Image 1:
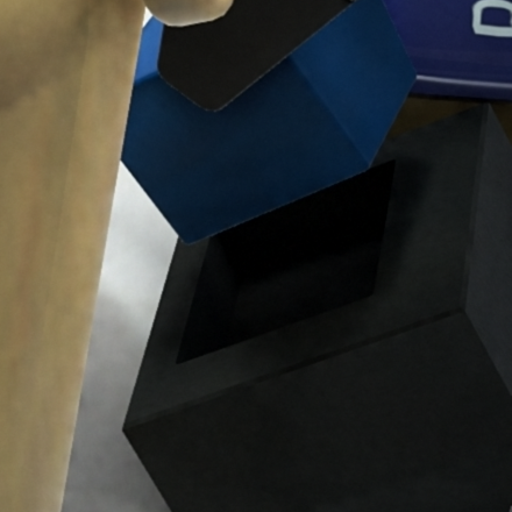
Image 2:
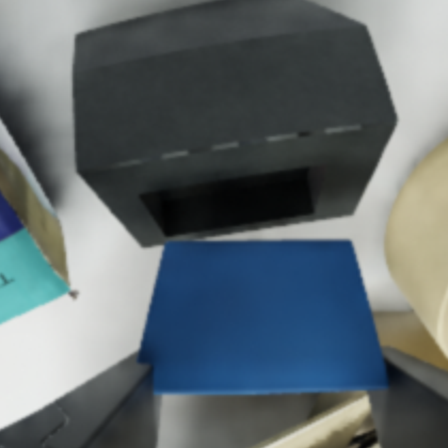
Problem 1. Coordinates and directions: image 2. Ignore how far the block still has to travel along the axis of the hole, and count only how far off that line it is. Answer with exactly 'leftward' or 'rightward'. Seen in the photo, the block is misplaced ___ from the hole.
rightward
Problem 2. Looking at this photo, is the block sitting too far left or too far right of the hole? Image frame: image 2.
It's sitting too far right.
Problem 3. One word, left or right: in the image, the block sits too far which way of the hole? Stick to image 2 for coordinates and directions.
right
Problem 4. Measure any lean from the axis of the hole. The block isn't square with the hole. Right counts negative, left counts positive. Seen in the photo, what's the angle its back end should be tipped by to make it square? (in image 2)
-8°
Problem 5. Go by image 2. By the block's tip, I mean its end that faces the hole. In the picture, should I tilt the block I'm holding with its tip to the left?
Yes
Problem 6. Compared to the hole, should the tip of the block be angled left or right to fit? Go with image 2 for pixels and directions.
Left.
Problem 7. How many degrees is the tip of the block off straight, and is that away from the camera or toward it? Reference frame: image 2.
4°, toward the camera
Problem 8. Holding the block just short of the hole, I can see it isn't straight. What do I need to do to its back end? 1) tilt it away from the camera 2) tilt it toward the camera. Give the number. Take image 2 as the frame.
2
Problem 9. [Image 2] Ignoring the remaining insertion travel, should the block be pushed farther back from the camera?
Yes.
